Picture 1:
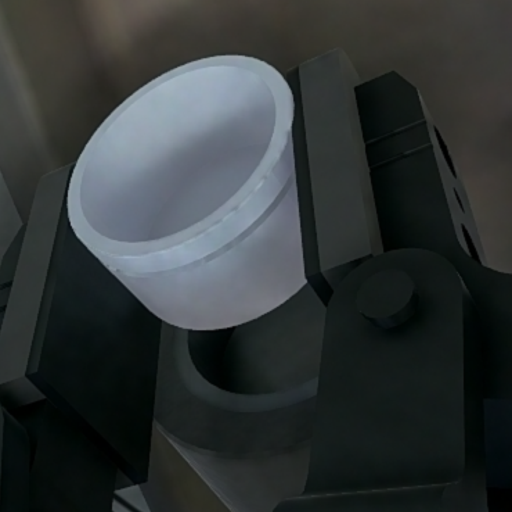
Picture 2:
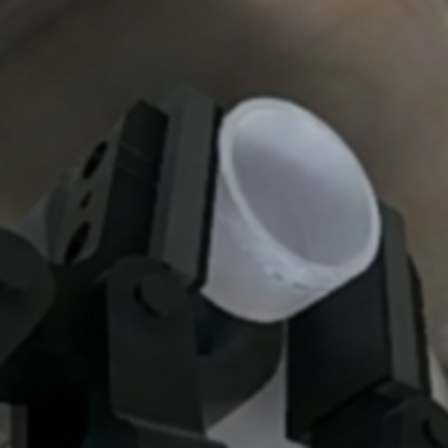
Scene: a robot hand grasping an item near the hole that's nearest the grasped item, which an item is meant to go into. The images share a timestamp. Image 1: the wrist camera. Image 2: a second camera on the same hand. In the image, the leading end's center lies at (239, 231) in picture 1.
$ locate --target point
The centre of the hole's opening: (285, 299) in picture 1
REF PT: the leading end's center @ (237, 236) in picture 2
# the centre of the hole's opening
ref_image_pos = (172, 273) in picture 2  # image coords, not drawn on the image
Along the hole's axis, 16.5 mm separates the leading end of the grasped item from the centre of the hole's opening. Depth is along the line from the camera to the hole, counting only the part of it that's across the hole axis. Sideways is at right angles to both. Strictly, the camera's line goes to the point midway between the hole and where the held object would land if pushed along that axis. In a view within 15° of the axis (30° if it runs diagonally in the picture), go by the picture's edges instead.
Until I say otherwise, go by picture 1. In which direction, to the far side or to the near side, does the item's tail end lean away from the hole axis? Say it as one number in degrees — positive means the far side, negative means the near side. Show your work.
If it were straight, the item would be seen about 54° from end-on
It's seen about 47° from end-on
Its tail end leans 54 - 47 = 7° to the near side, so its leading end points to the far side
Answer: -7
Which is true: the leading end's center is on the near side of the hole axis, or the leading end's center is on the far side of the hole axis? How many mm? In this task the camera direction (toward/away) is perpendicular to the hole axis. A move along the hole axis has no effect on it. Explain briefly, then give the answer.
Picture 1: leading end at (239, 231), hole at (285, 299)
Picture 2: leading end at (237, 236), hole at (172, 273)
Let g be the gap along the axis, d the offset away from picture 1's camera, and s the offset to the right in picture 1
s ≈ 0.1 mm
In picture 1 it looks 10.3 mm out along the axis: 0.76 g + 0.65 d = 10.3
In picture 2 it looks 2.8 mm across the axis (down is positive): -0.8 d + 0.61 s = 2.8
Solving: g = 16.5 mm, d = -3.4 mm
Answer: near side, 3.4 mm
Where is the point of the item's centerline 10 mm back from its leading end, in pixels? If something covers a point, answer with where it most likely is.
(201, 183)
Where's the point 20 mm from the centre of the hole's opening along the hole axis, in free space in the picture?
(217, 200)
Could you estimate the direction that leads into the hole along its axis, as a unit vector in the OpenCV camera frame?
[0.50, 0.72, 0.49]
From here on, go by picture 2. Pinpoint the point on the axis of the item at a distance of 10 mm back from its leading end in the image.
(276, 206)
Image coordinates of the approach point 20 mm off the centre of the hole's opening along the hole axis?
(243, 205)
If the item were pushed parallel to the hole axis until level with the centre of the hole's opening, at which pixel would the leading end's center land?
(177, 290)
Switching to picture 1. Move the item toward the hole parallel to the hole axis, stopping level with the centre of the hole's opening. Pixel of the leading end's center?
(295, 312)
